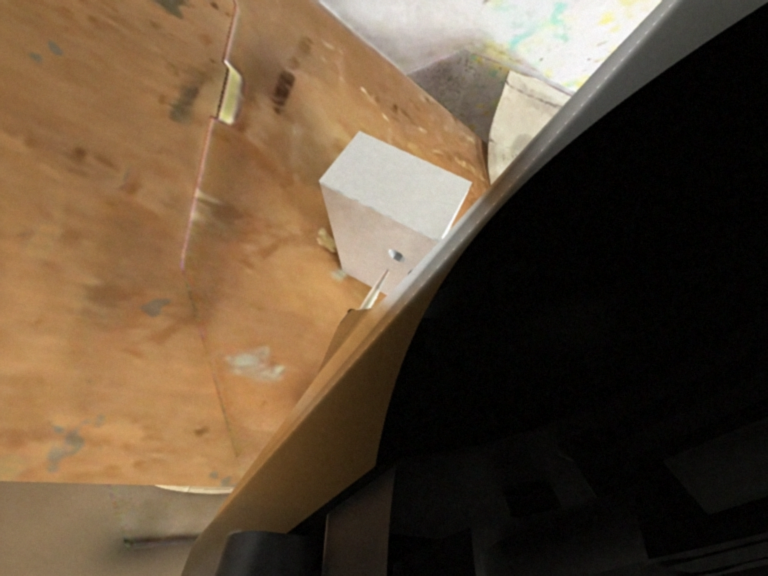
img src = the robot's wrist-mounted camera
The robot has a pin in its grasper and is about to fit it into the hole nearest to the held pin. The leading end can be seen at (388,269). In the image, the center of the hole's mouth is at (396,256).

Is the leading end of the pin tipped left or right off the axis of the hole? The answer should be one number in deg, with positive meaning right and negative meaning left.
0
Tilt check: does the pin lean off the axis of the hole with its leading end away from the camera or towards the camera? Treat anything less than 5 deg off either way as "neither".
neither
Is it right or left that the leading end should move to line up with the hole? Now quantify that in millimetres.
Right, 0.2 mm
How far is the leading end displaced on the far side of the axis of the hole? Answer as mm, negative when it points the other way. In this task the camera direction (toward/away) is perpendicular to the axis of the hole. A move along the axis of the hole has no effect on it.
1.6
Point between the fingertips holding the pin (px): (364,313)
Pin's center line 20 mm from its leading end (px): (367,303)
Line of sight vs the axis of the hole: 64 deg
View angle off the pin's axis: 65 deg
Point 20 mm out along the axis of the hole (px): (376,289)
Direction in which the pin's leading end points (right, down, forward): [0.47, -0.81, 0.36]
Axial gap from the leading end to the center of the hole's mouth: 7.4 mm
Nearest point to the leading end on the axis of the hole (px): (389,268)
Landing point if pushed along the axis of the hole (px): (395,257)
